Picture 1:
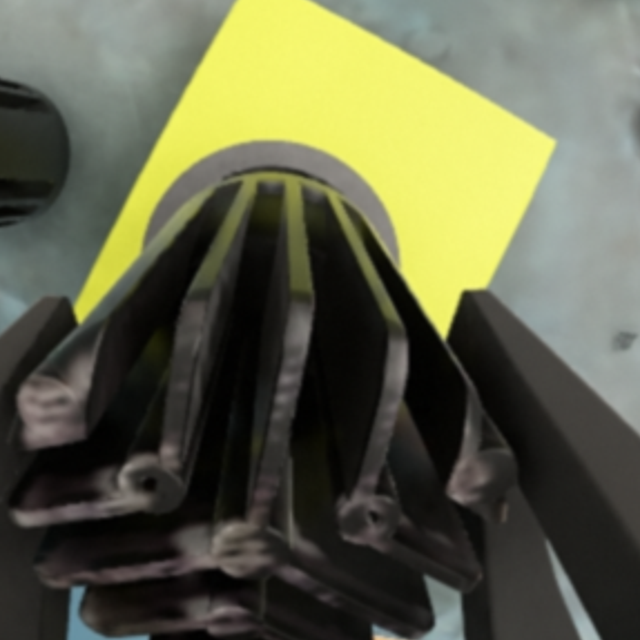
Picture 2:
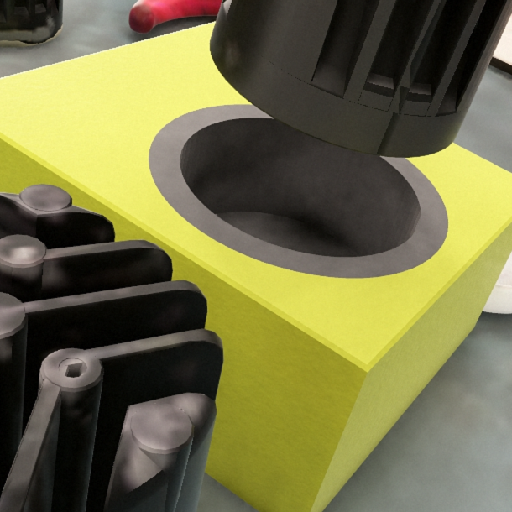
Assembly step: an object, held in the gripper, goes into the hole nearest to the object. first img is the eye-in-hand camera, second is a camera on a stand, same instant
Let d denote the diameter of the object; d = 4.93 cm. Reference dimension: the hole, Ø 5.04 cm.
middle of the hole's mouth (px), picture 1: (270, 271)
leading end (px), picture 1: (269, 295)
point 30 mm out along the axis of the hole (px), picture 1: (269, 299)
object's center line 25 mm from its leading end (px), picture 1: (266, 340)
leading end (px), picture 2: (337, 82)
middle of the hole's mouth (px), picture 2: (303, 180)
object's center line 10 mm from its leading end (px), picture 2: (355, 34)
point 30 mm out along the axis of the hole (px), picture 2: (343, 43)
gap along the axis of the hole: 22.4 mm
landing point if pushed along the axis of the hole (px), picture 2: (308, 181)
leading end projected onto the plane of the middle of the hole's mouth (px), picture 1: (270, 275)
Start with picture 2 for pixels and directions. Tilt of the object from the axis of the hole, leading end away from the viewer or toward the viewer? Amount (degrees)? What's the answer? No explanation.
away, 1°
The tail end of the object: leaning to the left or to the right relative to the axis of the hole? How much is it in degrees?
right, 4°
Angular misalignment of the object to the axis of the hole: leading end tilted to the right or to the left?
left
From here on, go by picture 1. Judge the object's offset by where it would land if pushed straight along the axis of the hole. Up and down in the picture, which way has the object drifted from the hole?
Down
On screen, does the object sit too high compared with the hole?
No
